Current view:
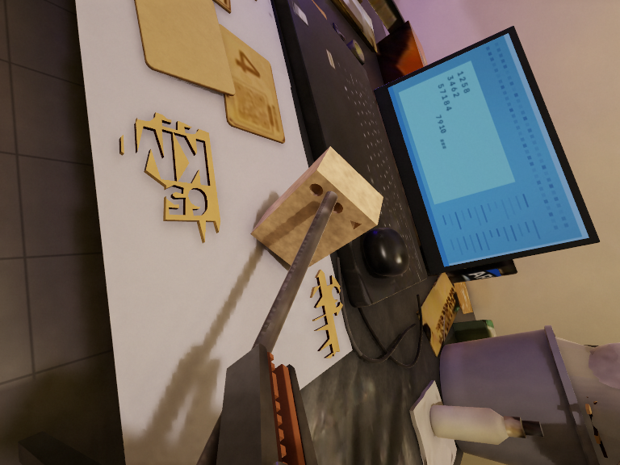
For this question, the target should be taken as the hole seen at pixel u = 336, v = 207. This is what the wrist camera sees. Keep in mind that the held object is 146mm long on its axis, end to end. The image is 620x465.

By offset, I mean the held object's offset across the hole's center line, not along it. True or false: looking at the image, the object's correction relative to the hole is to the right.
True
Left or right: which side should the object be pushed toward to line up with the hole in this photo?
right
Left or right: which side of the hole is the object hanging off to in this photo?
left
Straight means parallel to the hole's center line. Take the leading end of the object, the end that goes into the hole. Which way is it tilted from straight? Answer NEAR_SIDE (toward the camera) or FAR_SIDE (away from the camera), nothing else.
NEAR_SIDE
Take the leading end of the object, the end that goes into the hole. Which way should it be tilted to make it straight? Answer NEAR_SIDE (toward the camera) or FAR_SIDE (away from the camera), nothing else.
FAR_SIDE
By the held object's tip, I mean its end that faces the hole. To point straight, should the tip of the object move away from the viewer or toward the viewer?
away
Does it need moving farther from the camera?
Yes.
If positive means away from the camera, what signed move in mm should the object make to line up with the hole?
+10.2 mm
